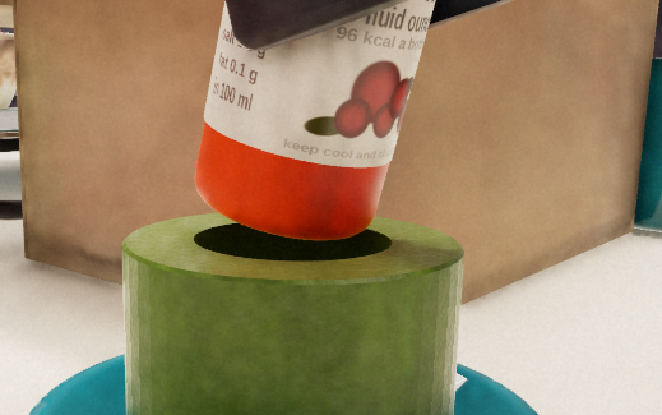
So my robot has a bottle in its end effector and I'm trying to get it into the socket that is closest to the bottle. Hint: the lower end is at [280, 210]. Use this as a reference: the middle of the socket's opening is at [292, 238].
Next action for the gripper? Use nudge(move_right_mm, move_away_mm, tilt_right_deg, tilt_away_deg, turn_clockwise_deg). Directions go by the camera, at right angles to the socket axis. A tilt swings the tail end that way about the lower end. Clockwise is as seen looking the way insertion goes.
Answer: nudge(2.3, -2.8, -12, 9, 0)

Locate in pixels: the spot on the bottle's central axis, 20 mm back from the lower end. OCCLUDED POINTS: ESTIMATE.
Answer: [305, 104]

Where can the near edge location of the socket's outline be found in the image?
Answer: [293, 261]

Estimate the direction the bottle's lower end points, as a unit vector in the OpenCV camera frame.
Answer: [-0.21, 0.91, 0.36]

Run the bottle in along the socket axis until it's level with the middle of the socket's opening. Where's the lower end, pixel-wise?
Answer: [280, 235]
